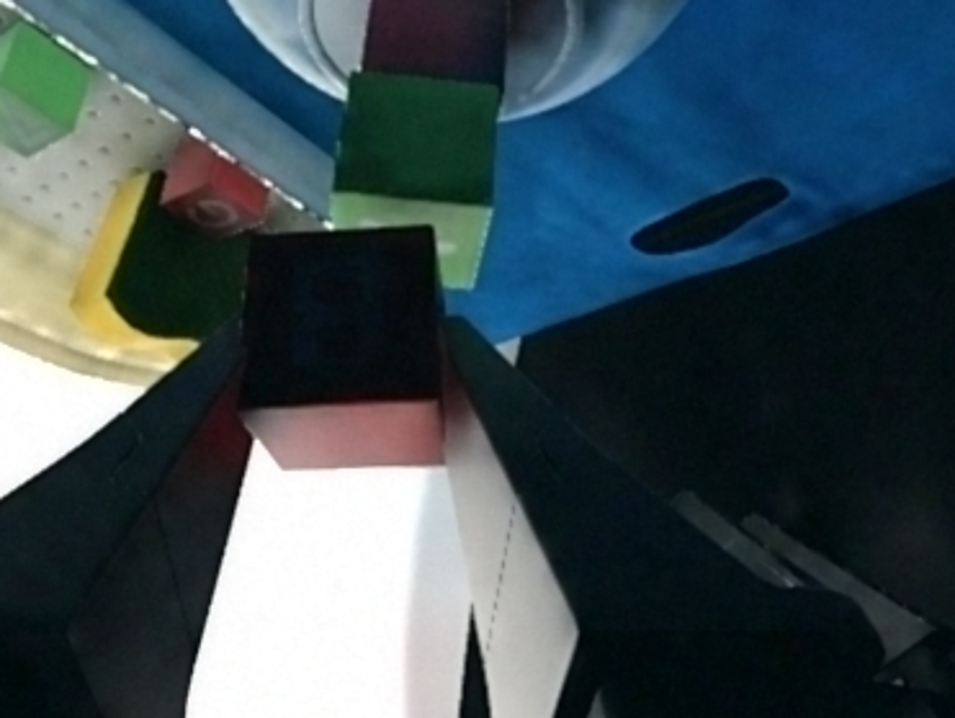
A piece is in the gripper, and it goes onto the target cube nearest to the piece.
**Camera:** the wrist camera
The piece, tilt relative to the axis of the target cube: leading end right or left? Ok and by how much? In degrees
left, 5°
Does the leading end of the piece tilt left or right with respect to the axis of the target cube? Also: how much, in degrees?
left, 5°
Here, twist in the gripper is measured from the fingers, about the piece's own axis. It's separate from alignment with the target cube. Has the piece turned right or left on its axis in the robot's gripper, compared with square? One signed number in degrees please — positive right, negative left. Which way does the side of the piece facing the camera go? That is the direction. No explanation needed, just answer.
-8
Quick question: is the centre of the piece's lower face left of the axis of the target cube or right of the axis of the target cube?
left
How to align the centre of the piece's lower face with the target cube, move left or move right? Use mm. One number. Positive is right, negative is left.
8.6
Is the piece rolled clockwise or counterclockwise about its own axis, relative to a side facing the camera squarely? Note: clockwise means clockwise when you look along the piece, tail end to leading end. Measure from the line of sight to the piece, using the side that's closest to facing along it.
counterclockwise
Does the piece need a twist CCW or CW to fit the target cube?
It needs a 9° twist CW.
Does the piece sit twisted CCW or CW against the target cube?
It sits twisted 9° CCW.
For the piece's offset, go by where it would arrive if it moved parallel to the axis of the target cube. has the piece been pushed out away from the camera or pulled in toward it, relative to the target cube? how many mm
pulled in toward the camera, 13.9 mm
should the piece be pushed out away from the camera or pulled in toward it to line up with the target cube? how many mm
pushed out away from the camera, 13.9 mm
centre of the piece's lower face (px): [354, 275]
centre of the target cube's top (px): [406, 245]
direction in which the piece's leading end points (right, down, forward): [0.00, -0.89, 0.46]
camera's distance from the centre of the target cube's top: 17.0 cm
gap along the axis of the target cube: 16.1 mm
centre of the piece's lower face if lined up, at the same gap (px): [398, 318]
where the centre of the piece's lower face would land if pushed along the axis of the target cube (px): [365, 198]
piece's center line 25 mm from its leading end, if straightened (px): [336, 412]
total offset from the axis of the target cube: 16.3 mm
